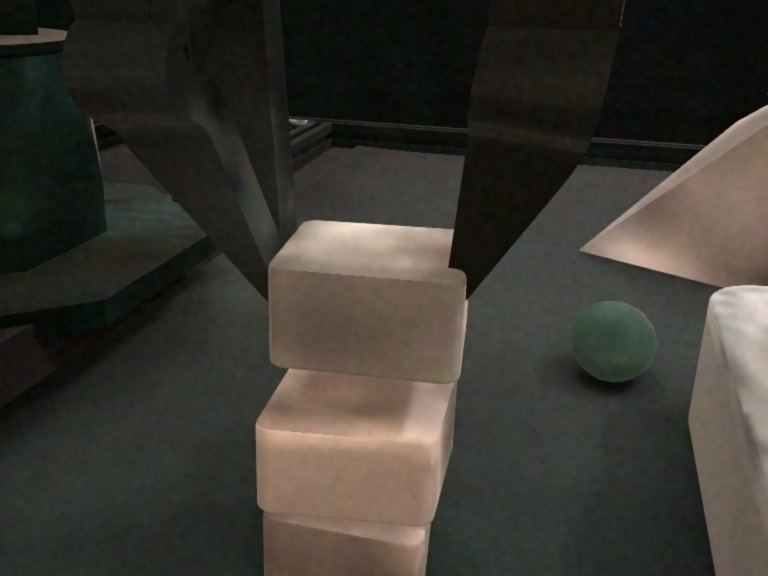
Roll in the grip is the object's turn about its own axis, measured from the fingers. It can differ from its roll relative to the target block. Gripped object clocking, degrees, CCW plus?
+7°
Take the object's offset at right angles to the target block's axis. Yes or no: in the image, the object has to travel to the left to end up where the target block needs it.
Yes
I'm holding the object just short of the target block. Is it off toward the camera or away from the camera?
It's off toward the camera.
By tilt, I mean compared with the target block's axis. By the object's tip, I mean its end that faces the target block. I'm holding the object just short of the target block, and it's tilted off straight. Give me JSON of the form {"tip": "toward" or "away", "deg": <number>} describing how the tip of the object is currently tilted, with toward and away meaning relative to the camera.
{"tip": "toward", "deg": 2}
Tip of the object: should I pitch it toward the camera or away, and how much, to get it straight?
Away, 2°
